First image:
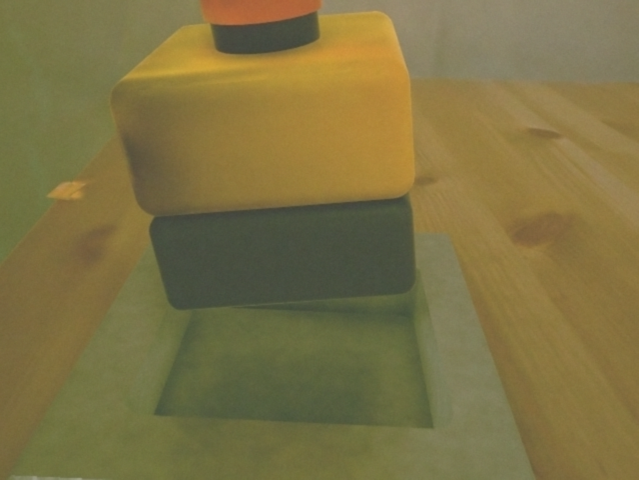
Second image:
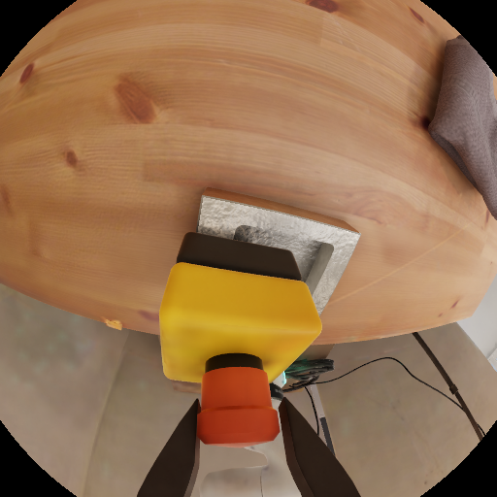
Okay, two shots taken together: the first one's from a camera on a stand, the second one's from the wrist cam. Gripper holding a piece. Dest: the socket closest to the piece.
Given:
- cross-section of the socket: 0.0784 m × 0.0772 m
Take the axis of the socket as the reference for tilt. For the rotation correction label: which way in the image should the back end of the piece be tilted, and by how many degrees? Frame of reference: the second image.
Right, 2°
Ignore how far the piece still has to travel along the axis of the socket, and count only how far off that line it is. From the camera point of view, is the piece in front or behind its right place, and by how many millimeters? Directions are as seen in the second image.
In front, 11.8 mm
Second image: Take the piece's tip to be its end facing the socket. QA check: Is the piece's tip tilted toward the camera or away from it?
The tip is tilted 8° toward the camera.
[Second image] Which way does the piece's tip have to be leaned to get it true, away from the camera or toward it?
Away
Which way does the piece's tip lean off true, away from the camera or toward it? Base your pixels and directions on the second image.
Toward
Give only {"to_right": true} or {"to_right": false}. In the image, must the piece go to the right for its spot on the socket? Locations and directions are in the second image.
{"to_right": true}
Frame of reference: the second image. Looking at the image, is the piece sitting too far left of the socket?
Yes
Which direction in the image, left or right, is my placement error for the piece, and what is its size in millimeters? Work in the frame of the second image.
Left, 33.3 mm
